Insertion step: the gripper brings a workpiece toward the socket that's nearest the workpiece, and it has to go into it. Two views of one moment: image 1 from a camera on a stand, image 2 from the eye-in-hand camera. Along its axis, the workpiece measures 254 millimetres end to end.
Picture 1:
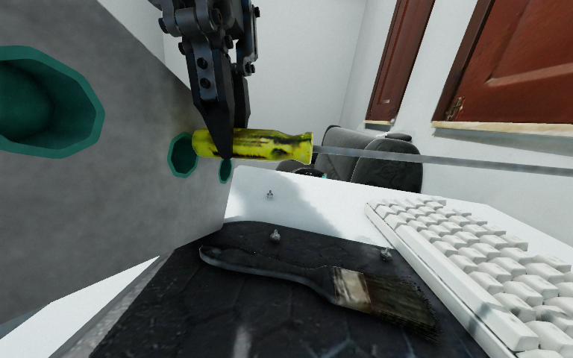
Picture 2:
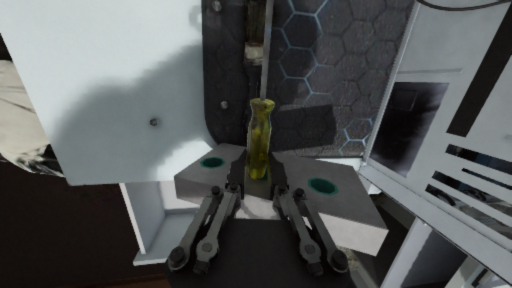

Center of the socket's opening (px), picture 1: [185, 155]
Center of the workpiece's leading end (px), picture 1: [197, 142]
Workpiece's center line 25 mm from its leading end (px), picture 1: [229, 144]
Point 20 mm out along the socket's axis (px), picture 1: [211, 160]
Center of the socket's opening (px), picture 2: [263, 173]
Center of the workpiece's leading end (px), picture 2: [255, 175]
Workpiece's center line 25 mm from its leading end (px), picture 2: [256, 156]
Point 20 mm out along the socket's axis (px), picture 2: [264, 158]
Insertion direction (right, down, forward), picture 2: [-0.07, 0.93, 0.36]
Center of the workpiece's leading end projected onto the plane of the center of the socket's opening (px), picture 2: [255, 177]
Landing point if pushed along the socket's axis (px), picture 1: [194, 141]

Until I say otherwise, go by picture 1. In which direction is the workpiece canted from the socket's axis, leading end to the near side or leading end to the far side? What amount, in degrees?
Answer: 1.0 degrees to the far side

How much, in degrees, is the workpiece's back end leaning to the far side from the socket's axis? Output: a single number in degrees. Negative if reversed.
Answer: -1.0

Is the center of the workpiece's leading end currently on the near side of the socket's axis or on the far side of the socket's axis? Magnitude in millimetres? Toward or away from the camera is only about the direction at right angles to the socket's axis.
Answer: 8.3 mm to the far side

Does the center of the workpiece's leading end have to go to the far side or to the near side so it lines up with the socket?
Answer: Near side

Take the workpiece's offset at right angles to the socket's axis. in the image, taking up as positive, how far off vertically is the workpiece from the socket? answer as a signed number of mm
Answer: +11.2 mm

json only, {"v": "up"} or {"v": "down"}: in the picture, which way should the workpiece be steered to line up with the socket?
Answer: {"v": "down"}

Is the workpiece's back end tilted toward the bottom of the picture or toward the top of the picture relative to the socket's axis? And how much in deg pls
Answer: 4.4 degrees up

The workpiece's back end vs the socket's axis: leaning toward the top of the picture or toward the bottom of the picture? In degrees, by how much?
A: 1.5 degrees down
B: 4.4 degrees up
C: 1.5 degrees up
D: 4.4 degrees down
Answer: B

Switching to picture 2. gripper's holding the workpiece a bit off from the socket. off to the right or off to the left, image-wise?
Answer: to the left

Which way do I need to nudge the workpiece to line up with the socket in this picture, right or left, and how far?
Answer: Right, 9.0 mm

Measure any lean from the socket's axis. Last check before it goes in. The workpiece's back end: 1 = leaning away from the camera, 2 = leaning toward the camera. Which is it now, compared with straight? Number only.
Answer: 2

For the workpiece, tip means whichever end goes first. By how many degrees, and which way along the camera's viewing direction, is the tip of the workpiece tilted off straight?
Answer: 4.5° away from the camera
